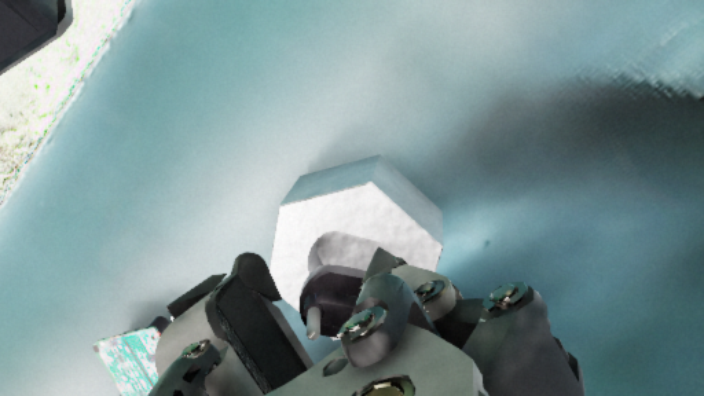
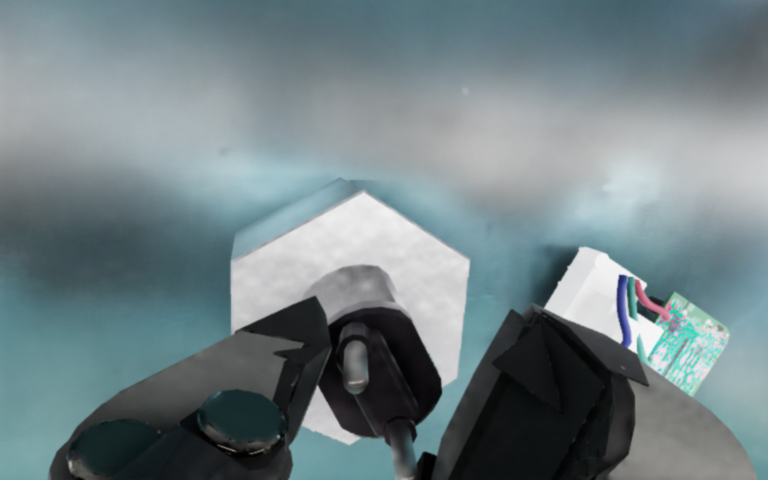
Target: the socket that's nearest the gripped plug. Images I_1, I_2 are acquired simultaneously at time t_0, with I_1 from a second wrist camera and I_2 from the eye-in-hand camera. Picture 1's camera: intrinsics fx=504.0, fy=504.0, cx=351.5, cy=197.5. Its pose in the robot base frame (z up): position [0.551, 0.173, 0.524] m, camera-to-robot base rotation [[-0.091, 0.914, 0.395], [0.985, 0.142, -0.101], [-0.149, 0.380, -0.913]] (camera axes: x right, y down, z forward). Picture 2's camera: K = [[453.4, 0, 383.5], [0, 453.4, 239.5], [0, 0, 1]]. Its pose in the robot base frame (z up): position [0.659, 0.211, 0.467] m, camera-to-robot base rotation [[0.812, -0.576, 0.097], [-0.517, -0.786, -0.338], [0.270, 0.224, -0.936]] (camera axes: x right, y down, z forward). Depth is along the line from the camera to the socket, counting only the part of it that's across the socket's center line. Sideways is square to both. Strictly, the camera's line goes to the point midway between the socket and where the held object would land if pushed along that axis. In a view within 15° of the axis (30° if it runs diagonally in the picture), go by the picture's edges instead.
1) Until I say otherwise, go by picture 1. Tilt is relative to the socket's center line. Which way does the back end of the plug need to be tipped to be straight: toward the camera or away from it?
The back end needs to be tipped away from the camera.
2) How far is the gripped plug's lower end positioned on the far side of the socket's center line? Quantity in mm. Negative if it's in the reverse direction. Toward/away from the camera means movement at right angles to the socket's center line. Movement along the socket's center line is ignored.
0.0
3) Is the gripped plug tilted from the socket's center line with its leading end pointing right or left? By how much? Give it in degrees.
Left, 9°
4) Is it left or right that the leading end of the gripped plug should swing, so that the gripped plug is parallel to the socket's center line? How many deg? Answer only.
Right, 9°
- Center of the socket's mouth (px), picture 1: [350, 267]
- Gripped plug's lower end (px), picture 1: [342, 297]
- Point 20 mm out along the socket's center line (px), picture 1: [341, 297]
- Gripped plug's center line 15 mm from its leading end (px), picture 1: [343, 319]
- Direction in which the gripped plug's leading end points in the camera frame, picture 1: [-0.05, -0.27, 0.96]
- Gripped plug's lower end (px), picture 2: [375, 362]
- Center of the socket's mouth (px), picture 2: [356, 326]
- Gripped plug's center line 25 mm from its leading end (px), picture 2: [381, 425]
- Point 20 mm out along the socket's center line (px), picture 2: [375, 363]
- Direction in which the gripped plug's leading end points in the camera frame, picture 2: [-0.06, -0.15, 0.99]
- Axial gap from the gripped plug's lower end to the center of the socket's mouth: 20.0 mm
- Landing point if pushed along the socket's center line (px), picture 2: [356, 325]
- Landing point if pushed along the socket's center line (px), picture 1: [350, 268]
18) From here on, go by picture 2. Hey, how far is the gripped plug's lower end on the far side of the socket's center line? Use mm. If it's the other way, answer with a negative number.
-0.2
